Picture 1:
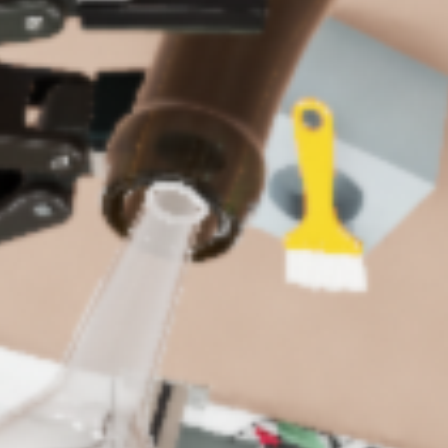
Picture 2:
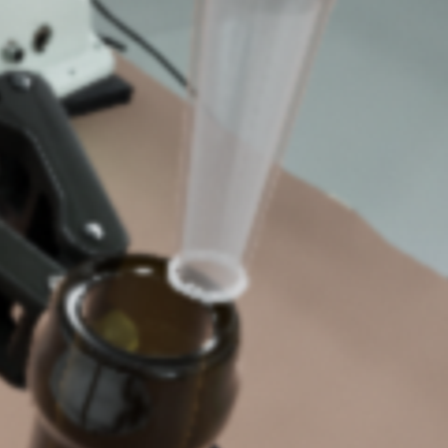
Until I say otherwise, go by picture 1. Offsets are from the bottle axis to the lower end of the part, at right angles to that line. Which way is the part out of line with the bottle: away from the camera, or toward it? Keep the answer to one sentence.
It is out of line toward the camera.
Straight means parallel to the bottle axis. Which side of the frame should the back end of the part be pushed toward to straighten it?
Right
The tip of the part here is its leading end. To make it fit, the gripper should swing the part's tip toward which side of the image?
Left
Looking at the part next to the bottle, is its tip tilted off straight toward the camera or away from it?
Its tip is tilted off toward the camera.
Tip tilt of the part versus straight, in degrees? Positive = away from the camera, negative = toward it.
-2°
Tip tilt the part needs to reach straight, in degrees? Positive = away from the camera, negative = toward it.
+2°
